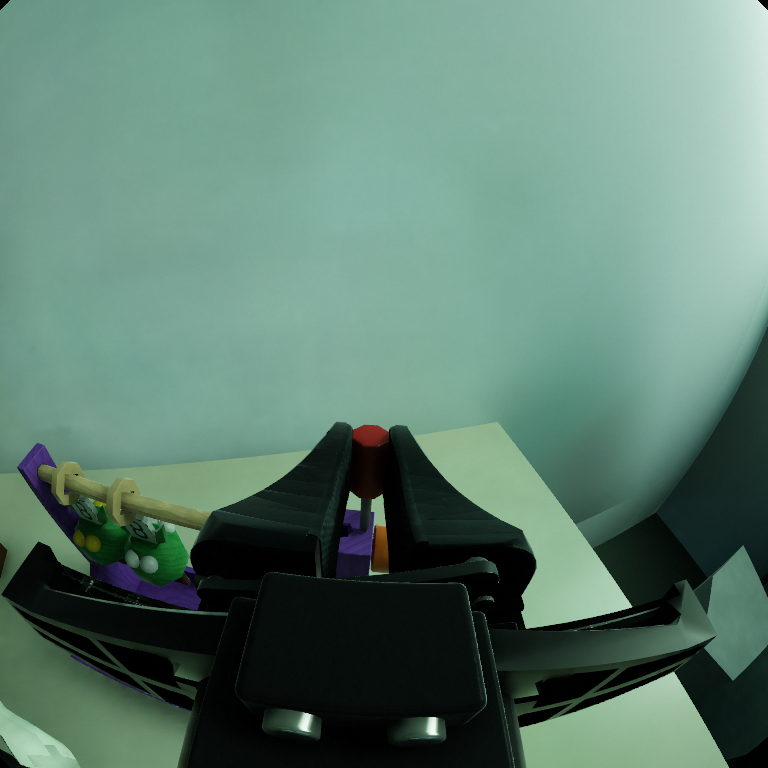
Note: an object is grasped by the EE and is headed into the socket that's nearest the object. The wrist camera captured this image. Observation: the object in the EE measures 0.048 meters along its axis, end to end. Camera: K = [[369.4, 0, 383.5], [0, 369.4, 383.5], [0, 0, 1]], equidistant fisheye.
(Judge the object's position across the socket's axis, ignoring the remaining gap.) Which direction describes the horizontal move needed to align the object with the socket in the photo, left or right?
Left
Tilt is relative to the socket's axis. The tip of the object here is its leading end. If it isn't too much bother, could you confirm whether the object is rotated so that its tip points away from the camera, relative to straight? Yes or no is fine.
No
